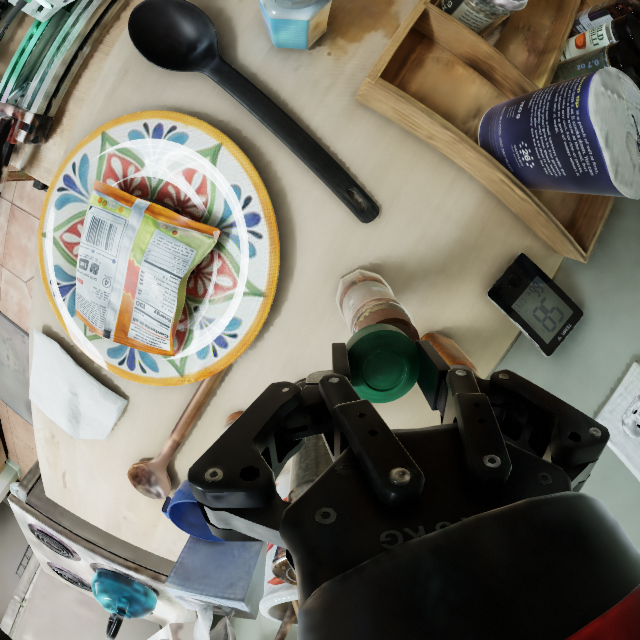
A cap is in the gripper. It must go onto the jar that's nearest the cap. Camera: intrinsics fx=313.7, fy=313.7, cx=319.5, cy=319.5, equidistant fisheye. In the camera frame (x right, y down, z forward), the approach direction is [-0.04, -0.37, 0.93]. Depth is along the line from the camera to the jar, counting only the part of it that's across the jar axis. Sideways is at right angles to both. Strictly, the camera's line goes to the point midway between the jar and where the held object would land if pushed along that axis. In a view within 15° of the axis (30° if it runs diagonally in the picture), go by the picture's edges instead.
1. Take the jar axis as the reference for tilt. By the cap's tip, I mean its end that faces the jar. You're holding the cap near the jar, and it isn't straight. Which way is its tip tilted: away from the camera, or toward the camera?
away
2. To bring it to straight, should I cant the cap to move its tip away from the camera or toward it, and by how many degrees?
Tip toward the camera, 8°
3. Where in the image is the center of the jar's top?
(391, 347)
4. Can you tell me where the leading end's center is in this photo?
(378, 357)
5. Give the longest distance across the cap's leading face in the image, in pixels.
71 px
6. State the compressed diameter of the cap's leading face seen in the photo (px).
65 px
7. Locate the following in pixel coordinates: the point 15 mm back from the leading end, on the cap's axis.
(383, 368)
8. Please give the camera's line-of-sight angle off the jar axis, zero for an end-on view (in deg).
31°
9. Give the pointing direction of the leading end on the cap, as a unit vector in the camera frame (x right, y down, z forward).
[0.01, -0.24, 0.97]
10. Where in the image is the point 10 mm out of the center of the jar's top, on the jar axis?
(395, 355)
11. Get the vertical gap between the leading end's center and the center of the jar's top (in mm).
4.0 mm
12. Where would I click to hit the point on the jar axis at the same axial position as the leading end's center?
(392, 350)
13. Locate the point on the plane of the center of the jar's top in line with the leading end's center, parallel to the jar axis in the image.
(376, 354)
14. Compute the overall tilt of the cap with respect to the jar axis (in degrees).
8°
